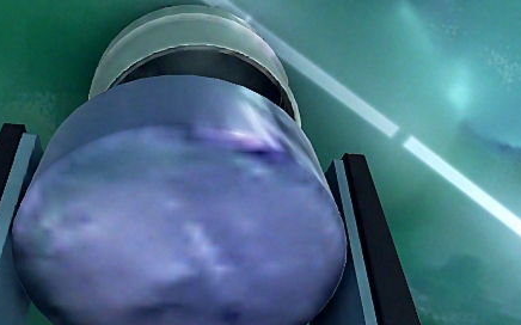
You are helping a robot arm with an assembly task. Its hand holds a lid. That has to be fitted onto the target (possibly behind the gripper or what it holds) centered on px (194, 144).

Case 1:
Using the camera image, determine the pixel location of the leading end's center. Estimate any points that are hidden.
x=180, y=202

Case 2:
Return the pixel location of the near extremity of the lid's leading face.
x=163, y=75

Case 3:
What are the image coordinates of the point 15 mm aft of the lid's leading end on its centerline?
x=178, y=252

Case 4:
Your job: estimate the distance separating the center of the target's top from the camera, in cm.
12.6 cm

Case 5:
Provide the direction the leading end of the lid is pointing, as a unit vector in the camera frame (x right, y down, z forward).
[0.01, -0.54, 0.84]

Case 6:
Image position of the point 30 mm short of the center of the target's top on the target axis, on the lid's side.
x=204, y=212

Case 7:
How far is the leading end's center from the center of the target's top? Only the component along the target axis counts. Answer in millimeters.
25.4 mm

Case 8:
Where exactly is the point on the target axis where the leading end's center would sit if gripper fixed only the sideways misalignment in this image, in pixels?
x=202, y=200

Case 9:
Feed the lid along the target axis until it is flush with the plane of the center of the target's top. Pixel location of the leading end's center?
x=176, y=146

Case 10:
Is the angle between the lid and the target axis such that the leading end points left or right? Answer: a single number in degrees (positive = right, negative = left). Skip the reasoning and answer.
4

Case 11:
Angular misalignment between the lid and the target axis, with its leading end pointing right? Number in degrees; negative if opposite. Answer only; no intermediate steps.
4

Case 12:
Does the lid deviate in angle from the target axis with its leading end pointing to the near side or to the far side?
near side

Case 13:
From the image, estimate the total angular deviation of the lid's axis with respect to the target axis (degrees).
6°
